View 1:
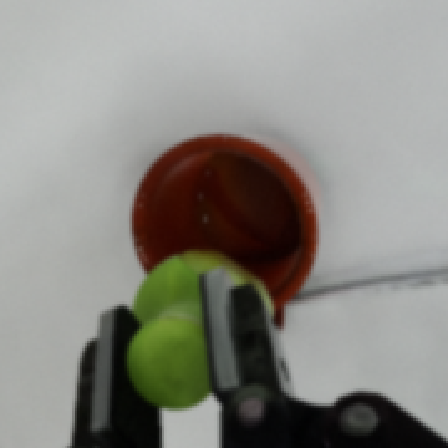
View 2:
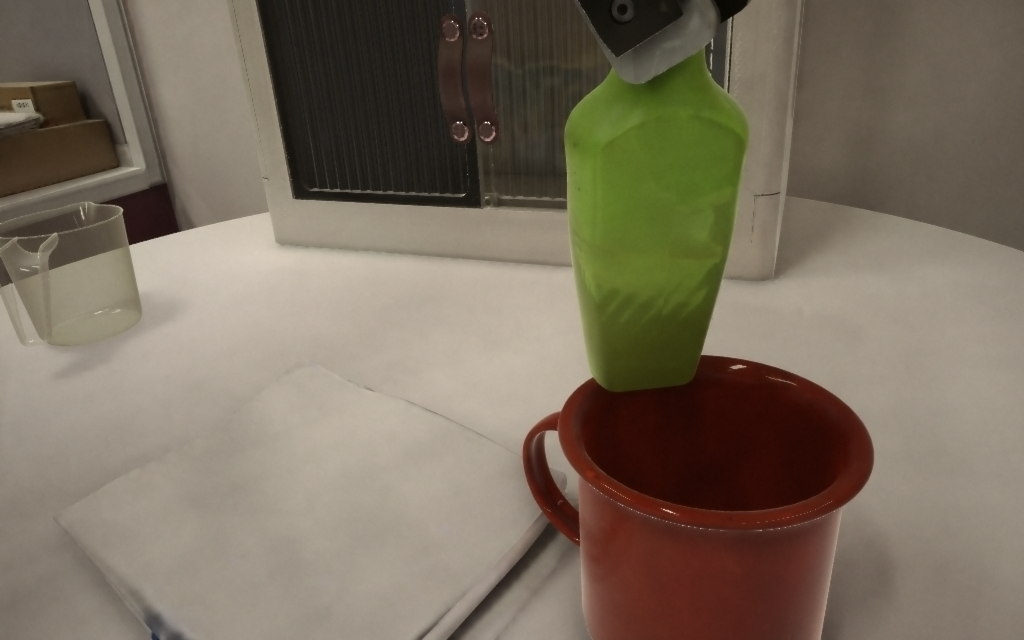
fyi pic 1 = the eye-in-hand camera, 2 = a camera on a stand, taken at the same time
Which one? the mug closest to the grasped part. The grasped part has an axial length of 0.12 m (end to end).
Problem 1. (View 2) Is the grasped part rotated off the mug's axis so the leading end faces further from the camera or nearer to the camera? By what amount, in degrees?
Further, 15 degrees

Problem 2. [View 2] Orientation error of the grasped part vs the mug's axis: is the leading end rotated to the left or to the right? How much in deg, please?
Left, 3 degrees

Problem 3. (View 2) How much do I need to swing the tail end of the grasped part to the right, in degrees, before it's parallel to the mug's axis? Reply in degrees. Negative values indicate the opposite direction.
-3

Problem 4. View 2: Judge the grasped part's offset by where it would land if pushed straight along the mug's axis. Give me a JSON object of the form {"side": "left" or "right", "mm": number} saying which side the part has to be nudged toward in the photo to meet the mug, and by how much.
{"side": "right", "mm": 20.6}

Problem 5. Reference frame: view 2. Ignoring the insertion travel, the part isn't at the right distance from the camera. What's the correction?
Bring it closer to the camera.

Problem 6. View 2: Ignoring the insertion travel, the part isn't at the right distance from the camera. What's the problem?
It's too far from the camera.

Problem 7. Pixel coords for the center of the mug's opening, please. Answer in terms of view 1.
(217, 234)

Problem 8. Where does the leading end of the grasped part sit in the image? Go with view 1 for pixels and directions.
(226, 286)

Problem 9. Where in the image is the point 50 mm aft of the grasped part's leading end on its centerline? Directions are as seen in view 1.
(211, 306)

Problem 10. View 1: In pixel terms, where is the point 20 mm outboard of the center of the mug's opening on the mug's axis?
(204, 245)

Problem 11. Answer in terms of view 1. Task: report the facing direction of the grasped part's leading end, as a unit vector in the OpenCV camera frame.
[0.21, -0.07, 0.98]

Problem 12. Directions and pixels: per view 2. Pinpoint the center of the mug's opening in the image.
(707, 420)

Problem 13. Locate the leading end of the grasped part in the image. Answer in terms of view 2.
(641, 363)

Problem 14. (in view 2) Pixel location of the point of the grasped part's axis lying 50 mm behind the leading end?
(650, 227)

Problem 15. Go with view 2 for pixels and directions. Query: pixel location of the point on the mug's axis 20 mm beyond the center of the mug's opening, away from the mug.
(711, 362)

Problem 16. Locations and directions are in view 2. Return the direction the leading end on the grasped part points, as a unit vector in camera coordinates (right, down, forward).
[0.07, 0.77, 0.64]

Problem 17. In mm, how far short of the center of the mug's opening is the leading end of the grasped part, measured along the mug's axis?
14.8 mm

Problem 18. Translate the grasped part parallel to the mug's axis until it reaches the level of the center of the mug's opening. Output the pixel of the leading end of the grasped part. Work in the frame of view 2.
(640, 404)

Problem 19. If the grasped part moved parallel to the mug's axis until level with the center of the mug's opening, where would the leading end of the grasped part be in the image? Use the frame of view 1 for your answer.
(235, 275)
